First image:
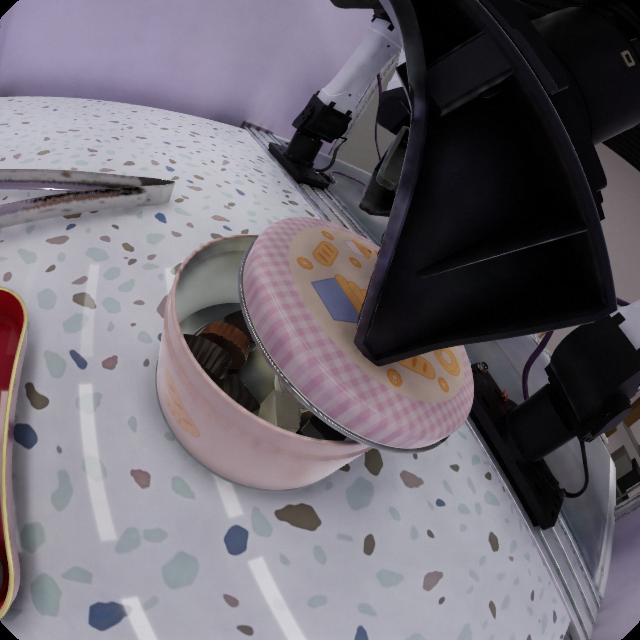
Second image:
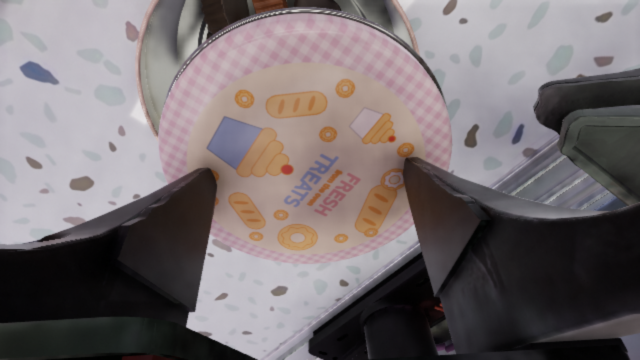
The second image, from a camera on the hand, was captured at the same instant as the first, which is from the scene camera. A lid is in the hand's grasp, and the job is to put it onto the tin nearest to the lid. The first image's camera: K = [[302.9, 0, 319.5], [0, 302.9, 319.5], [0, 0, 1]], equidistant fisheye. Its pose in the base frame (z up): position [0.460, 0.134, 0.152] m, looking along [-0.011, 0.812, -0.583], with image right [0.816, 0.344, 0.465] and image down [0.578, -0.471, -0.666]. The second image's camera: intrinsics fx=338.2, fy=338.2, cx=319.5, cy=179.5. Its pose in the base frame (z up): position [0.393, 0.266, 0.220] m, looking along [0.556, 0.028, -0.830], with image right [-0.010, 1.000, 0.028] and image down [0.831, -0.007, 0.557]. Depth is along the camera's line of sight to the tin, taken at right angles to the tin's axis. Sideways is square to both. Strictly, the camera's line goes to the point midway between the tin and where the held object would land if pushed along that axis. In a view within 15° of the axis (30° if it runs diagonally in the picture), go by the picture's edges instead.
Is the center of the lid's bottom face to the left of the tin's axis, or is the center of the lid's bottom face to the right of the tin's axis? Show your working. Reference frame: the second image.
Leading end at (307,159), tin at (282,105)
Gap along the axis ≈ 7.7 mm
Pushed straight on, it lands at (307,151)
Its miss has a component of 28.9 px right
Scale that way ≈ 2.02 px/mm
Offset = 28.9 / 2.02 = 14.3 mm
Answer: Right

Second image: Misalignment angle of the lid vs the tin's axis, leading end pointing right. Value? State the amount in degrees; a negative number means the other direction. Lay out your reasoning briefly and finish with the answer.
Leading end at (307,159)
10 mm back along its center line: (307,171)
If it were straight, that would be at (307,169)
The difference has a component of 0.2 px right
At about 2.1 px/mm, that's 0.2 / 2.1 = 0.1 mm
Its tail end leans asin(0.1 / 10) = 1° that way, so its leading end points left
Answer: -1

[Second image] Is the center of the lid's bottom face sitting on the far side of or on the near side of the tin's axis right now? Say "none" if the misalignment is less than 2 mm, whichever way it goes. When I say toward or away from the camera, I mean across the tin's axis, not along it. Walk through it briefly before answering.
The second image: leading end at (307,159), tin at (282,105)
The first image: leading end at (368,322), tin at (311,314)
Let g be the gap along the axis, d the offset away from the second image's camera, and s the offset to the right in the second image
s ≈ 14.3 mm
In the second image it looks 23.5 mm out along the axis: 0.37 g + 0.92 d - 0.11 s = 23.5
In the first image it looks 12.4 mm out along the axis: 0.81 g - 0.09 d + 0.58 s = 12.4
Solving: g = 7.8 mm, d = 24.1 mm
Answer: Far side

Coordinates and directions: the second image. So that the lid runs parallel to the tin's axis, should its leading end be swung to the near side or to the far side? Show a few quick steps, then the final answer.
Leading end at (307,159)
10 mm back along its center line: (307,171)
If it were straight, that would be at (307,169)
The difference has a component of 1.4 px to the far side
At about 1.78 px/mm, that's 1.4 / 1.78 = 0.8 mm
Its tail end leans asin(0.8 / 10) = 5° that way, so its leading end points to the near side
Answer: Far side
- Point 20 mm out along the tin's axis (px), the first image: (332,283)
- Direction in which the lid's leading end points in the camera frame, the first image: [-0.53, 0.62, 0.58]
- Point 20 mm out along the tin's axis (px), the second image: (279,122)
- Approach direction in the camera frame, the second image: [-0.03, -0.56, 0.83]
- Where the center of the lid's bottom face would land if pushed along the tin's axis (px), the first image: (360,331)
